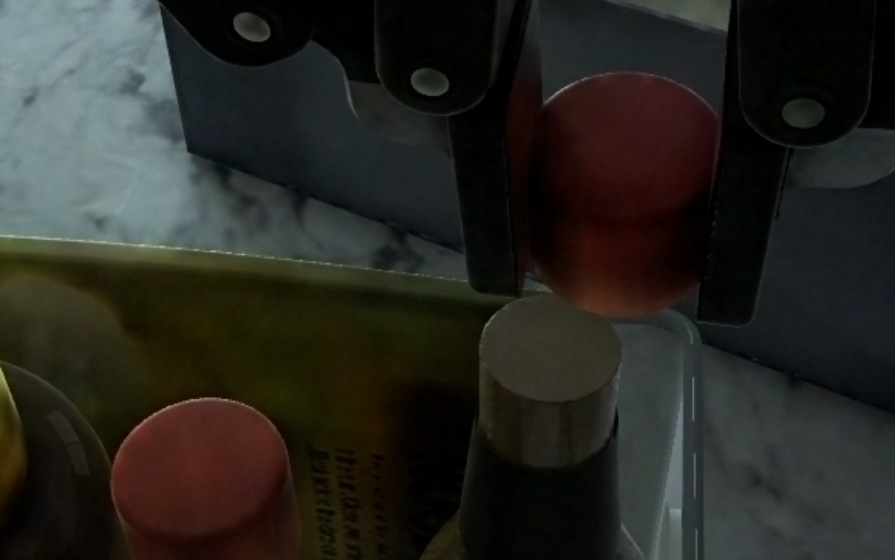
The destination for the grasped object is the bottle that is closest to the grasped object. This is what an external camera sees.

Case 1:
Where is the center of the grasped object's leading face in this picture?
(621, 238)
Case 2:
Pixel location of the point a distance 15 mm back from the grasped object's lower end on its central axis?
(626, 167)
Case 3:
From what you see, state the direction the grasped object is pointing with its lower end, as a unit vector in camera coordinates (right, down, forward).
[0.11, 0.57, 0.82]
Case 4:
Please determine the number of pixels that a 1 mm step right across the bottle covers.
6.7
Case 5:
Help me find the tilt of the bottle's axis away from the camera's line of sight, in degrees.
40°
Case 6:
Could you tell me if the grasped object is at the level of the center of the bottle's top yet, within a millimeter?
No
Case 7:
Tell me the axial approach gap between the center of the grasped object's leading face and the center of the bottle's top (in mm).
28.2 mm
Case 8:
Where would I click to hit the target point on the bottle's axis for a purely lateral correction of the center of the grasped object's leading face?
(558, 211)
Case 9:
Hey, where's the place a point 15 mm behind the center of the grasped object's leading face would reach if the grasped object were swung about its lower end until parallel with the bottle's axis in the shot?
(629, 154)
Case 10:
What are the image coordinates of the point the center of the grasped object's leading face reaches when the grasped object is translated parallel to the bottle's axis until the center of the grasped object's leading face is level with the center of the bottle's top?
(607, 372)
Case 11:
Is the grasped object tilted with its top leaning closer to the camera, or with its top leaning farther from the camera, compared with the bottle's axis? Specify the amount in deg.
Closer, 9°
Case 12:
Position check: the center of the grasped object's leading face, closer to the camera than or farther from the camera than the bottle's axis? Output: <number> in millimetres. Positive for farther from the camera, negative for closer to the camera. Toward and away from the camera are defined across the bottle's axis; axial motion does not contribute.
-4.2
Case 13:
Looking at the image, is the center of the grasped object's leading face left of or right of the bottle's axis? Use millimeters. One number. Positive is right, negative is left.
8.6
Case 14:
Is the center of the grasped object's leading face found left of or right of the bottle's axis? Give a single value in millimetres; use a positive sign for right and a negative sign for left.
8.6
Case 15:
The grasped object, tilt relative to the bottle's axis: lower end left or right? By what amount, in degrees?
Right, 1°
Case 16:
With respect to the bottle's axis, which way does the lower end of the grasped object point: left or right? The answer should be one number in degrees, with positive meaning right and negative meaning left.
1
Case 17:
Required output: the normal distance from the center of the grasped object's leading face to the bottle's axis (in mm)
9.6 mm
